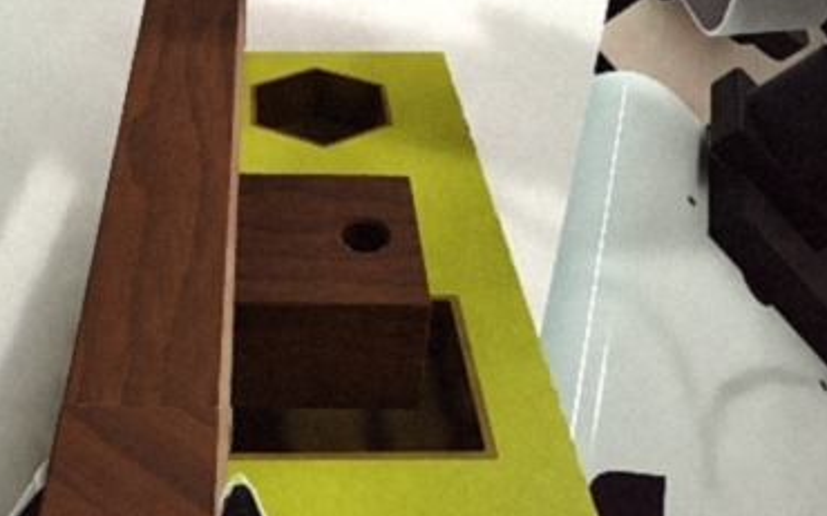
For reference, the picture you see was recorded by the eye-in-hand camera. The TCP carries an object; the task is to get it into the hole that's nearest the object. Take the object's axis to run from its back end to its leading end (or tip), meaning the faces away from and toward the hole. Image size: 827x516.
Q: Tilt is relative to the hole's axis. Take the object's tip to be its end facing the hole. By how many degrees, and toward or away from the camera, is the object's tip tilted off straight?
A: 3 degrees, away from the camera.
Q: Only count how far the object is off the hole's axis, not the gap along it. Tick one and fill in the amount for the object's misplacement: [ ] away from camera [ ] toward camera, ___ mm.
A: Away from camera, 3.4 mm
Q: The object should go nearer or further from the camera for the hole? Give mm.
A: Nearer, 3.4 mm.
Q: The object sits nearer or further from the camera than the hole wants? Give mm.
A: Further, 3.4 mm.
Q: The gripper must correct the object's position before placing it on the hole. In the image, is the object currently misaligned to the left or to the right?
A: To the left
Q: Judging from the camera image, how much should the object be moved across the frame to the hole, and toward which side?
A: 7.1 mm toward the right
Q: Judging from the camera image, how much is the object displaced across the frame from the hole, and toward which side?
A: 7.1 mm toward the left
